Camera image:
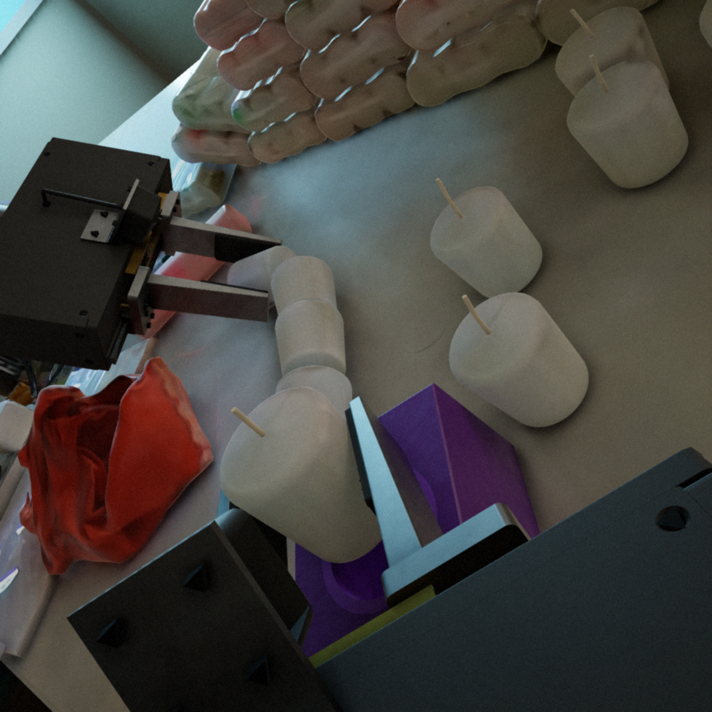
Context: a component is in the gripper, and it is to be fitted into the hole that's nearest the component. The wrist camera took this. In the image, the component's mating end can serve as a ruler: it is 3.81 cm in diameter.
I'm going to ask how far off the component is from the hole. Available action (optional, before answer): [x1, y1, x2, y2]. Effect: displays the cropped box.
[150, 310, 510, 670]
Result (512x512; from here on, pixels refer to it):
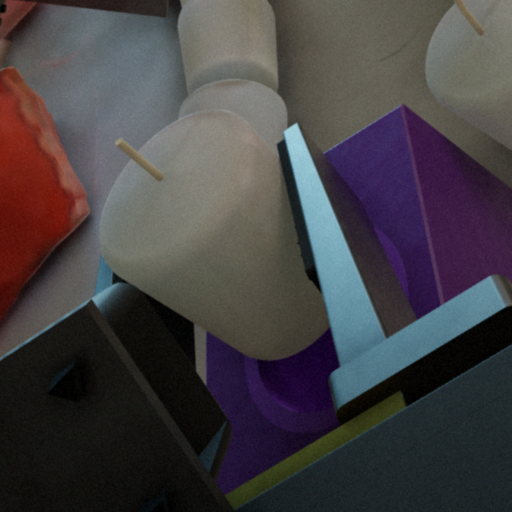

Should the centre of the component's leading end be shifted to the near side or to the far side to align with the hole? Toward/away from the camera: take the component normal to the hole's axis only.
near side

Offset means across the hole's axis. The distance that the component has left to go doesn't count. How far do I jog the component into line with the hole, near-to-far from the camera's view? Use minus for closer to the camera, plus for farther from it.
-5.6 mm

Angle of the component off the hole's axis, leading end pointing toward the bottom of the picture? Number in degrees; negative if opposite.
+9

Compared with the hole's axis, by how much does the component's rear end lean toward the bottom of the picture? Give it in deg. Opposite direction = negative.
-9

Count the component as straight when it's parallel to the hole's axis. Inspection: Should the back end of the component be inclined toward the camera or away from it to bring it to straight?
The back end should be inclined 2° away from the camera.

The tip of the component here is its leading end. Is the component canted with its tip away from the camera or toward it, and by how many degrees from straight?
Tip away from the camera, 2°

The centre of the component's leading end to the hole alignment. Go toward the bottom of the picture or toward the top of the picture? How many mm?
down, 3.1 mm

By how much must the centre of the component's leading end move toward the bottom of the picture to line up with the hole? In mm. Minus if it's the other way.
+3.1

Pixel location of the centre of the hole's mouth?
[321, 321]

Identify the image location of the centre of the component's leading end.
[293, 289]

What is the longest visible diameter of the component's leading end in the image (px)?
157 px

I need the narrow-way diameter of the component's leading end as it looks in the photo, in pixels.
104 px

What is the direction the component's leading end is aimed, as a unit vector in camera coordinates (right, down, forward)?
[0.58, 0.61, 0.54]

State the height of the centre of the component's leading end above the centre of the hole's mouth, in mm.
6.2 mm

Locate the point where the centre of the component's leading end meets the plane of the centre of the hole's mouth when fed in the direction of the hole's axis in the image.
[312, 299]
